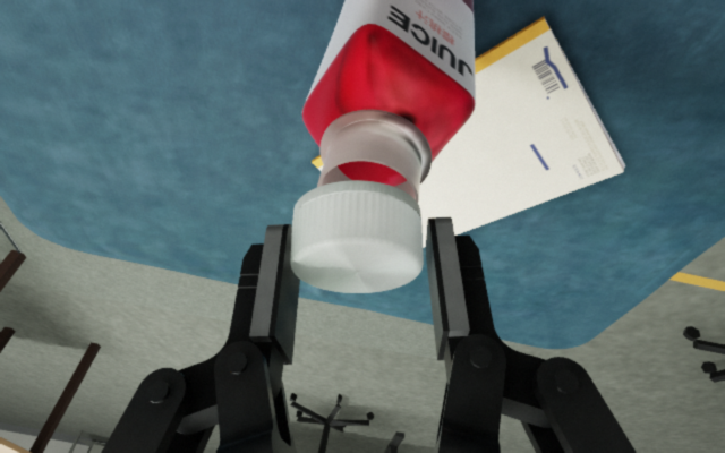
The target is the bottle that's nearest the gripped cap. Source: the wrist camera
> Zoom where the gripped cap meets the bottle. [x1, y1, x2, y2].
[290, 120, 500, 330]
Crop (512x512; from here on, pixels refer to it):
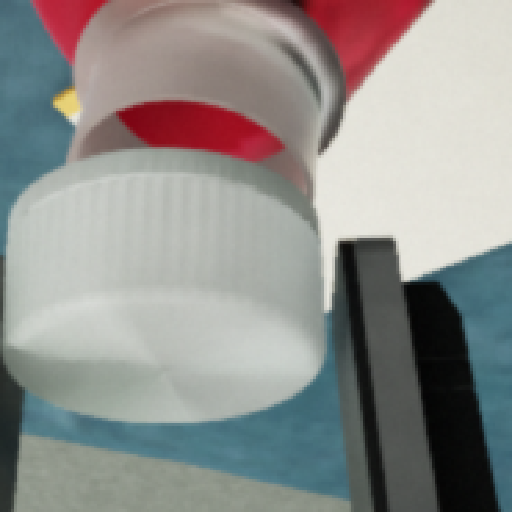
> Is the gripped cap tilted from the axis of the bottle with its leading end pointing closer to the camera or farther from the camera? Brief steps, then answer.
Leading end at [164, 234]
10 mm back along its center line: [165, 302]
If it were straight, that would be at [153, 293]
The difference has a component of 8.3 px farther from the camera
At about 4.77 px/mm, that's 8.3 / 4.77 = 1.7 mm
Its back end leans asin(1.7 / 10) = 10° that way, so its leading end points closer to the camera
Answer: closer
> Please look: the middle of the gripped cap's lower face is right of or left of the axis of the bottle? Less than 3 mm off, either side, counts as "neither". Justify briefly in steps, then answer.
Leading end at [164, 234], bottle at [189, 190]
Gap along the axis ≈ 8.9 mm
Pushed straight on, it lands at [174, 186]
Its miss has a component of 15.2 px left
Scale that way ≈ 7.3 px/mm
Offset = 15.2 / 7.3 = 2.1 mm
Answer: neither
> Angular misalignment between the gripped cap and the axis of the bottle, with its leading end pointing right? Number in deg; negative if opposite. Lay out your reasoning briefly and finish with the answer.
Leading end at [164, 234]
10 mm back along its center line: [165, 302]
If it were straight, that would be at [153, 293]
The difference has a component of 13.4 px right
At about 7.89 px/mm, that's 13.4 / 7.89 = 1.7 mm
Its back end leans asin(1.7 / 10) = 10° that way, so its leading end points left
Answer: -10
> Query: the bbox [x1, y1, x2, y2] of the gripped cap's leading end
[9, 146, 319, 303]
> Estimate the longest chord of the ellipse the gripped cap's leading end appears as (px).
310 px
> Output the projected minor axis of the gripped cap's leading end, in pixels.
157 px
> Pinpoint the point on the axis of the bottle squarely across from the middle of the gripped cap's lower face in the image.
[180, 238]
